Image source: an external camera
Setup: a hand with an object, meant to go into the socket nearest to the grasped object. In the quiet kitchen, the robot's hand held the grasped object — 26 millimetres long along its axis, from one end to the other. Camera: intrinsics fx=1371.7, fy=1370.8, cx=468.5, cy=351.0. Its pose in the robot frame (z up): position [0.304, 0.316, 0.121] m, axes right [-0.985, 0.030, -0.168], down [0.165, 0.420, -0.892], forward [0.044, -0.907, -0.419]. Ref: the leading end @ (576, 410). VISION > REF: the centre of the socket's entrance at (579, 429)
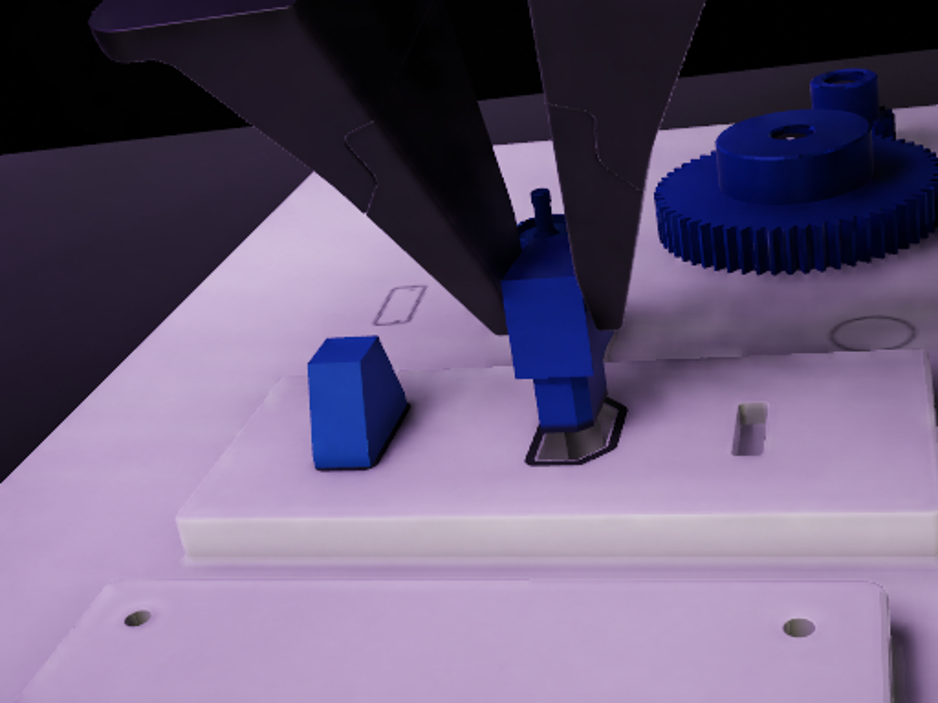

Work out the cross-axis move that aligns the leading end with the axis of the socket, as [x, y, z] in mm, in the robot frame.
[0.1, 0.2, 0.0]

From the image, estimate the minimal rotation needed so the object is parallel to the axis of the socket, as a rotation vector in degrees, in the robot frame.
[-5, 1, 0]

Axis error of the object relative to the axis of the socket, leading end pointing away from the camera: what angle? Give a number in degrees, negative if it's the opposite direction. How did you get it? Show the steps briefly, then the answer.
If it were straight, the object would be seen about 62° from end-on
It's seen about 67° from end-on
Its back end leans 67 - 62 = 5° further from the camera, so its leading end points nearer to the camera
Answer: -5

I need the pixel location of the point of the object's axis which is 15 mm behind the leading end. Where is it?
(563, 322)

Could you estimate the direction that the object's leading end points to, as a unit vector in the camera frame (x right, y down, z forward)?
[0.16, 0.93, 0.34]

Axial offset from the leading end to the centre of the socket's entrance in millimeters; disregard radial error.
3.4 mm

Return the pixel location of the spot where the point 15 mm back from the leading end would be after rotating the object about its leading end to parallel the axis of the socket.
(563, 325)

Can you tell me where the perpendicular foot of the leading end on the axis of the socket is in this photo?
(576, 410)

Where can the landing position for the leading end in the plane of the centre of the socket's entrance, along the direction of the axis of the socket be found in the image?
(579, 428)
